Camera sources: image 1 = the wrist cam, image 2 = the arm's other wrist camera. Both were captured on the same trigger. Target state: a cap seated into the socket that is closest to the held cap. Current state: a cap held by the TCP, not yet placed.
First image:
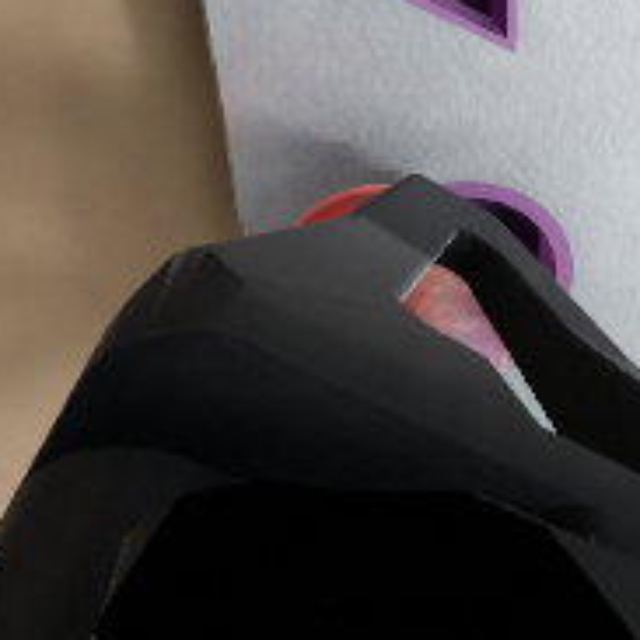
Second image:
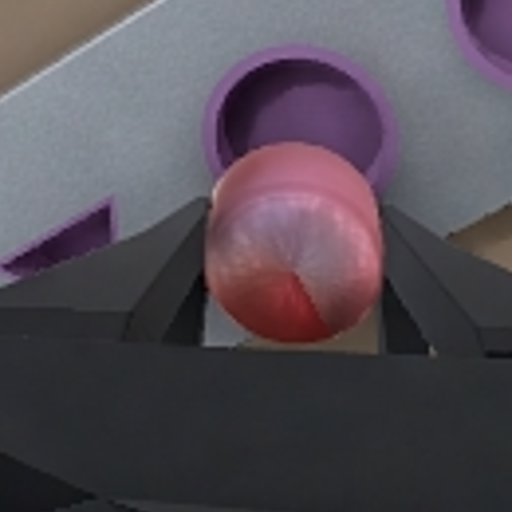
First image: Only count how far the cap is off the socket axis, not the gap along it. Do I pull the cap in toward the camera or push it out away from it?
Push it out away from the camera, 9 mm.
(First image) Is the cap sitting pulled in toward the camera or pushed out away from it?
Pulled in toward the camera, 9 mm.
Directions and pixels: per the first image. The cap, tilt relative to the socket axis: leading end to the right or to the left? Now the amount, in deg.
Right, 5°
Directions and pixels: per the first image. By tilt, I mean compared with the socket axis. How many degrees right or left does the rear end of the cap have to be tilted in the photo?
5° right.
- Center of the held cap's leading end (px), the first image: [386, 278]
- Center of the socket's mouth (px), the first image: [453, 287]
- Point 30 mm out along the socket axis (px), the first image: [493, 416]
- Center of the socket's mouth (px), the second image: [299, 140]
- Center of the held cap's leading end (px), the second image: [293, 220]
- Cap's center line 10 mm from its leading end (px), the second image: [293, 249]
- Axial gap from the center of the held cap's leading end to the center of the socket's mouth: 7 mm
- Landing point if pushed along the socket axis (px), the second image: [296, 204]
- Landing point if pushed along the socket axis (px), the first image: [381, 254]
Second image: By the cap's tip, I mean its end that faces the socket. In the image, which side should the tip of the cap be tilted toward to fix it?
Right
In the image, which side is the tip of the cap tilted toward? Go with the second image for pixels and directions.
Left
